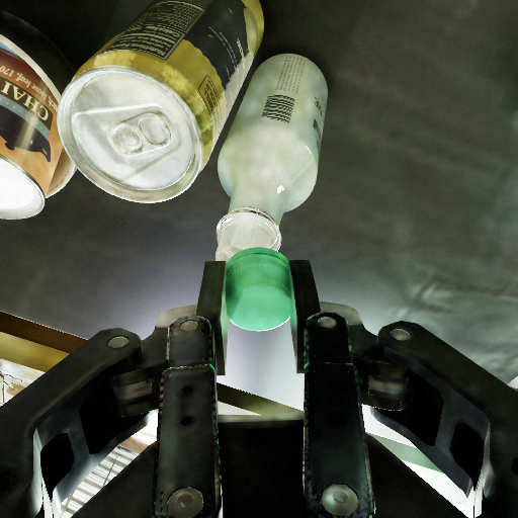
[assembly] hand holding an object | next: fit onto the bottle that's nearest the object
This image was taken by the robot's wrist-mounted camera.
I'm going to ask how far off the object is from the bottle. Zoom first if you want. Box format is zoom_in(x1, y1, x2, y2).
zoom_in(190, 180, 350, 340)
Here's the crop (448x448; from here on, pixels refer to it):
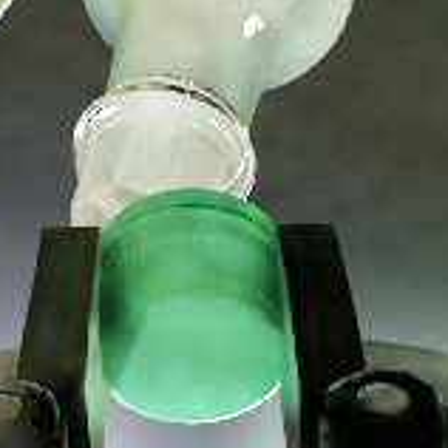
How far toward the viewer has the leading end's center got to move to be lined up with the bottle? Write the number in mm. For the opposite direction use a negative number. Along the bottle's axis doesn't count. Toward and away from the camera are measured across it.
-3
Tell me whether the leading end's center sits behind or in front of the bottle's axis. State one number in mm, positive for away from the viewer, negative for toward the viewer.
-3
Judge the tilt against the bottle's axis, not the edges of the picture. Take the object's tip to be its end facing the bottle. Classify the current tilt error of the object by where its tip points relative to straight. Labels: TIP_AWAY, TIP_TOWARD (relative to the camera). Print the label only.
TIP_AWAY
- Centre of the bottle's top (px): (142, 237)
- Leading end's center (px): (190, 259)
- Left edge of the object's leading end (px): (96, 246)
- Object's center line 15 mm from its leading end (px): (191, 341)
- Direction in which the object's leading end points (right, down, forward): [-0.01, -0.66, 0.75]
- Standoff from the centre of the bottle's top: 5 mm
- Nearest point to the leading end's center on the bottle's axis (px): (135, 262)
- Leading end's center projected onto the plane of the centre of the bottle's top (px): (196, 234)
